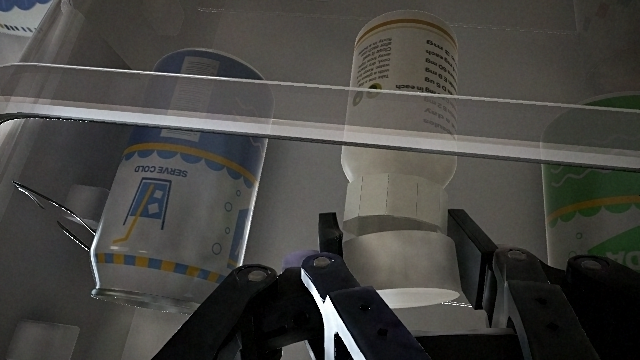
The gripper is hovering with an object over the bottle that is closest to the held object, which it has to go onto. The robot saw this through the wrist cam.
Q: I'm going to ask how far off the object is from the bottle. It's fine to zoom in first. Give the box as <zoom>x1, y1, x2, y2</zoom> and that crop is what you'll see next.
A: <zoom>310, 150, 510, 350</zoom>
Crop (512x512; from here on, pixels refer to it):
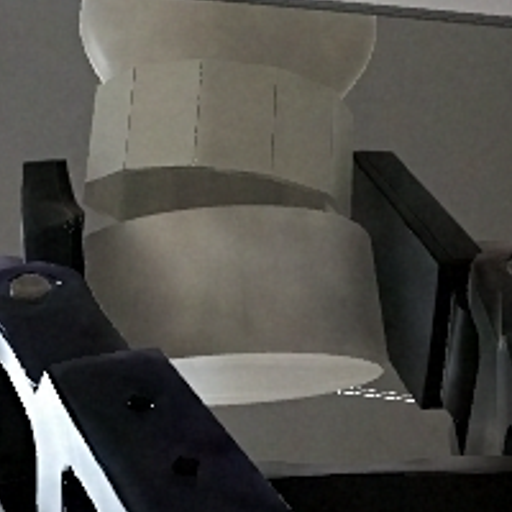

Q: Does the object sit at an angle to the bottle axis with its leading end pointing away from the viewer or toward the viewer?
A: Away

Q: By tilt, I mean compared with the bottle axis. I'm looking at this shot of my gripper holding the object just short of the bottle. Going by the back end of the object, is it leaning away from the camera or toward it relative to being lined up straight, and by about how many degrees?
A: Toward the camera, 1.7°

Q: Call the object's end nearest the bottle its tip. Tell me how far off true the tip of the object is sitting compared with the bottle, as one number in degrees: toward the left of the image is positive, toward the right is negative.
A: 9.9°

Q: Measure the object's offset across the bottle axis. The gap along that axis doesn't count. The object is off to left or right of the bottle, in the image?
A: Right

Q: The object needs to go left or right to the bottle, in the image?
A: Left

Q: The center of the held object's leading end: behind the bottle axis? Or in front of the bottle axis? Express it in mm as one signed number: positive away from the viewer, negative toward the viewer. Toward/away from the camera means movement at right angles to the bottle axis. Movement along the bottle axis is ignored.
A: 5

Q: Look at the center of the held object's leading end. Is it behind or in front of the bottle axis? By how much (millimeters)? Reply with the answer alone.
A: Behind, 5 mm

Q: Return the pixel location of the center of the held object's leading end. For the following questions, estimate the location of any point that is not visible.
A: (213, 252)

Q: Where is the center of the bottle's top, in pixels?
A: (211, 210)

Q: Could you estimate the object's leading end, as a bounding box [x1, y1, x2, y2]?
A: [62, 204, 369, 290]

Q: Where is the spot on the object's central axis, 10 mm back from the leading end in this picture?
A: (220, 321)

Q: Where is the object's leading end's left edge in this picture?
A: (62, 262)

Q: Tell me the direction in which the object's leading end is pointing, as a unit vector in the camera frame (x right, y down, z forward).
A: [-0.03, -0.90, 0.43]

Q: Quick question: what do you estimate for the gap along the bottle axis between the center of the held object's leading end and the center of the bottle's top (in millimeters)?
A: 5 mm

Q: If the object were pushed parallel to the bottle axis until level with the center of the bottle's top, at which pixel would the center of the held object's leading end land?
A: (215, 221)

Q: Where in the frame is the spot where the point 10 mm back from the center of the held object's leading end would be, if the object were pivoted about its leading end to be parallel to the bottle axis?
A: (208, 321)
